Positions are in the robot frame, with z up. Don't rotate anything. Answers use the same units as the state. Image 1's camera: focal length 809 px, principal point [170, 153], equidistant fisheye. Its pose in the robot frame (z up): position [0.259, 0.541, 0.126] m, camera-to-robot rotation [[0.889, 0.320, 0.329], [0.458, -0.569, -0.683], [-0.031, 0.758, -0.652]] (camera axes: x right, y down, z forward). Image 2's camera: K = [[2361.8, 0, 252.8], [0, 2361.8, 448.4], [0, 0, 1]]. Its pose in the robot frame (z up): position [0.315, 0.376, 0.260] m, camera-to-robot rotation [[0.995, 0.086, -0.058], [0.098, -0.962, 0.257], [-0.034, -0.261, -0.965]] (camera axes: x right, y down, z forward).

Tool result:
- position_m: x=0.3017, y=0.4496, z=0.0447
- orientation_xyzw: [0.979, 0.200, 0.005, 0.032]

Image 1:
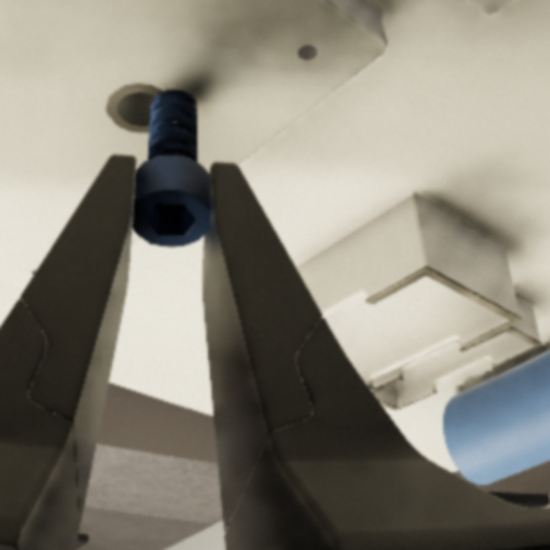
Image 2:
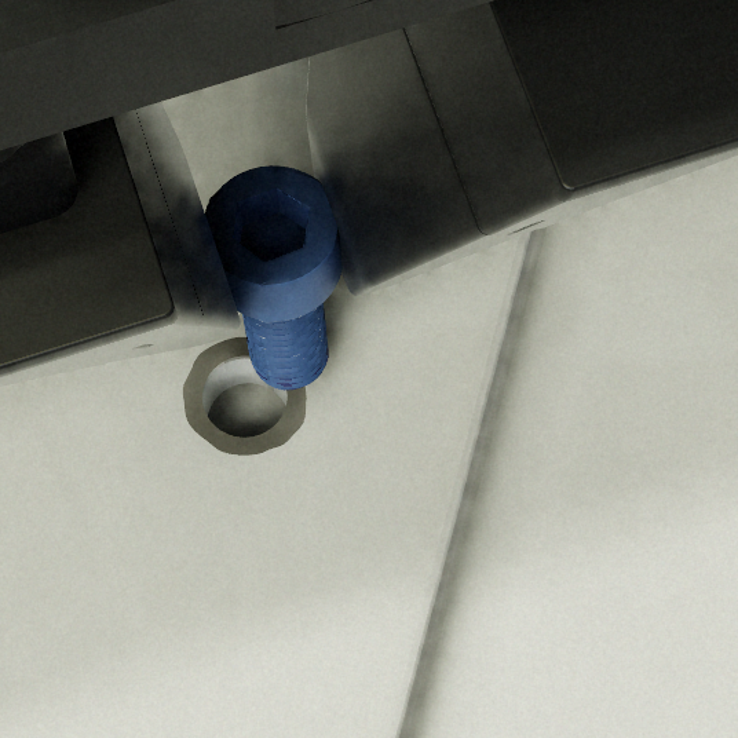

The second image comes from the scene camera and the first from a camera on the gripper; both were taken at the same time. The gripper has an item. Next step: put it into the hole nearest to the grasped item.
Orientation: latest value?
[0.979, 0.200, 0.005, 0.032]
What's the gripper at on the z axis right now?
0.0447 m
